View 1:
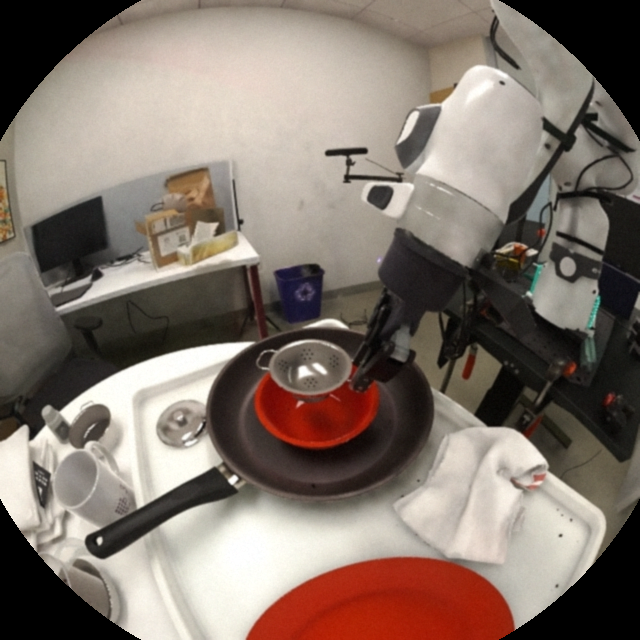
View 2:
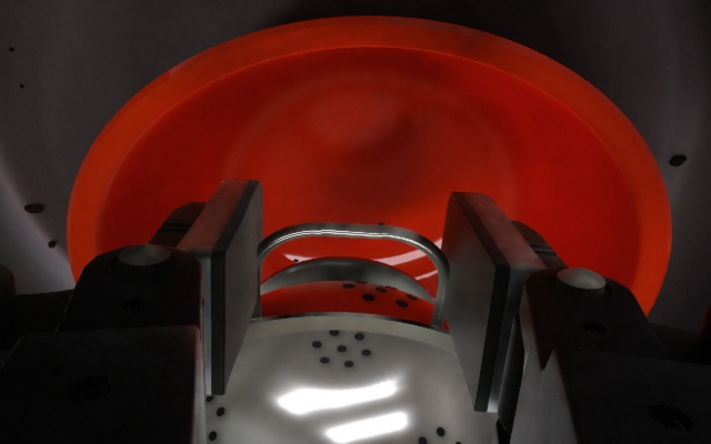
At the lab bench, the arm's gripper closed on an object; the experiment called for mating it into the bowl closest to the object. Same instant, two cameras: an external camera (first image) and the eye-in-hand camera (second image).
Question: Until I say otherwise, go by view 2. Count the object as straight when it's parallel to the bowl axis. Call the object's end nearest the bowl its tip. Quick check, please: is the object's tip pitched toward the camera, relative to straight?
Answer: No
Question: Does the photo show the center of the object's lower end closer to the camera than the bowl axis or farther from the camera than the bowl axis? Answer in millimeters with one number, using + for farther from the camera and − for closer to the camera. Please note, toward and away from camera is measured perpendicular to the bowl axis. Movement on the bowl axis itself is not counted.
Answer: 8.6
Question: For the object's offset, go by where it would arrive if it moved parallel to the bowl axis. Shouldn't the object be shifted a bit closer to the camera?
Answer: Yes
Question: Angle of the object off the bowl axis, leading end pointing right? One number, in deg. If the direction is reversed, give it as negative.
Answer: -0.2
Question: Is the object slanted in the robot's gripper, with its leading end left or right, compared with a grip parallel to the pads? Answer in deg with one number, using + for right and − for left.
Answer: 0.2
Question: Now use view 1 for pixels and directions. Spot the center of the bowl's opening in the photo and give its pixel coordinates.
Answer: (316, 392)
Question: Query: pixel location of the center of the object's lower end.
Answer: (310, 386)
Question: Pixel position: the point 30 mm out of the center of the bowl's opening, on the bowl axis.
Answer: (315, 376)
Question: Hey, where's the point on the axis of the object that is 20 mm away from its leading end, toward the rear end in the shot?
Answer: (310, 375)
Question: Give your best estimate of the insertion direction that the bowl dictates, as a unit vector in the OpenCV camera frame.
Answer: [0.03, 0.86, 0.51]
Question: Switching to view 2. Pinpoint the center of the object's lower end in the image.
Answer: (342, 329)
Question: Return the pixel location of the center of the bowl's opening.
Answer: (367, 299)
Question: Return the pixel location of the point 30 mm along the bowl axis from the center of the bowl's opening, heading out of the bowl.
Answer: (367, 392)
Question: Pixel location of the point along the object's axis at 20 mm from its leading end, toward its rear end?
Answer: (340, 388)
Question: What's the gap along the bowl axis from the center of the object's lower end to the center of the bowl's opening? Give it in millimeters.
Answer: 3.9 mm
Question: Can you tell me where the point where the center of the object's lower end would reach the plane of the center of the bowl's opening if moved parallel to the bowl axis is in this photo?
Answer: (342, 319)
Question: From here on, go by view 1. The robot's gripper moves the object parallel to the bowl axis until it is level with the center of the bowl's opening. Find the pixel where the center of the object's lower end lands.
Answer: (311, 388)
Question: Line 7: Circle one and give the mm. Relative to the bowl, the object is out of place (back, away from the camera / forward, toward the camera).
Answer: Back, away from the camera, 8.5 mm
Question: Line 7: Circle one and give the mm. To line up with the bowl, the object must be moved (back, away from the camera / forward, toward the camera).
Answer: Forward, toward the camera, 8.5 mm
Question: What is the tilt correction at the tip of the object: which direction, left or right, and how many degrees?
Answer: Right, 1.9°
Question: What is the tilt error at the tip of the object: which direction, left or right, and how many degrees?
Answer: Left, 1.9°
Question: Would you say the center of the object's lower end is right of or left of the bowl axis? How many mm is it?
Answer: 7.0 mm left
